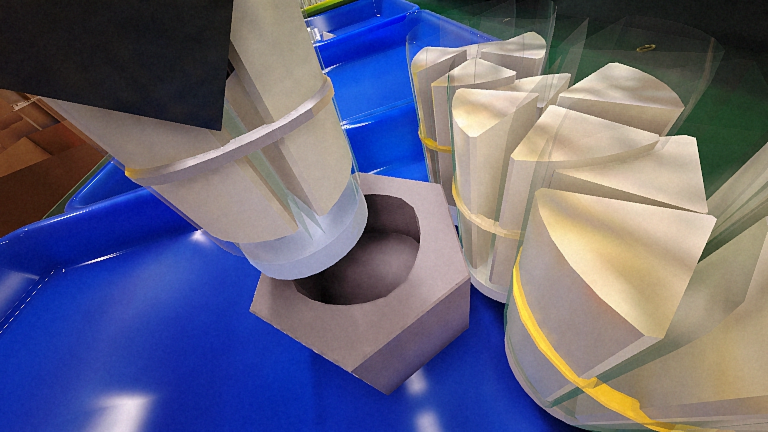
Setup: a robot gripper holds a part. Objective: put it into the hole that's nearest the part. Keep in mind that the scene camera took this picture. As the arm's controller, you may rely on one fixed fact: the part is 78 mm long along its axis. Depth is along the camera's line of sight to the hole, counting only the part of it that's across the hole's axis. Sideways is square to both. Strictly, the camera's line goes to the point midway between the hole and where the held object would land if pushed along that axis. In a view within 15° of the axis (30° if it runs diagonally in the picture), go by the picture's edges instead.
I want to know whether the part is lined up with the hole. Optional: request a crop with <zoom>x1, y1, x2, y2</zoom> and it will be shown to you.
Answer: <zoom>120, 90, 460, 430</zoom>
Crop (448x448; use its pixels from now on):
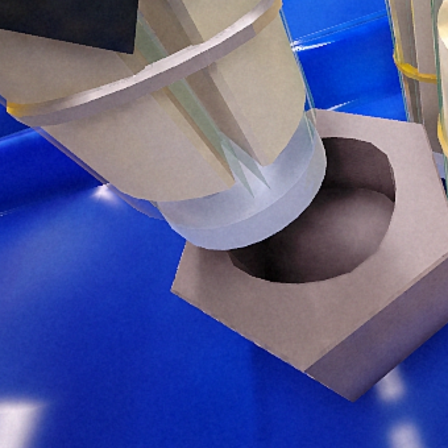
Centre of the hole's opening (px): (308, 198)
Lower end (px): (252, 181)
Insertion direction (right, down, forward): [0.23, 0.65, 0.72]
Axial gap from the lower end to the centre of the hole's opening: 8.1 mm
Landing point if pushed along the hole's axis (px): (266, 201)
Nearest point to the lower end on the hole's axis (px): (297, 177)
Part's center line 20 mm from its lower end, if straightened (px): (205, 115)
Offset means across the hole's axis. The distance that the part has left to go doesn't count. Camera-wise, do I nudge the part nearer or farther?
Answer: nearer
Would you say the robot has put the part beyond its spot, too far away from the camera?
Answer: Yes
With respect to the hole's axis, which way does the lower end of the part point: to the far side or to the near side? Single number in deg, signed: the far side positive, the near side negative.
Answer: -1.4
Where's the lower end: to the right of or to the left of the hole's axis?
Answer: Left
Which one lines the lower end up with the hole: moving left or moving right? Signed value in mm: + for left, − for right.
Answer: -9.0
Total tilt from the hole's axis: 1.5°
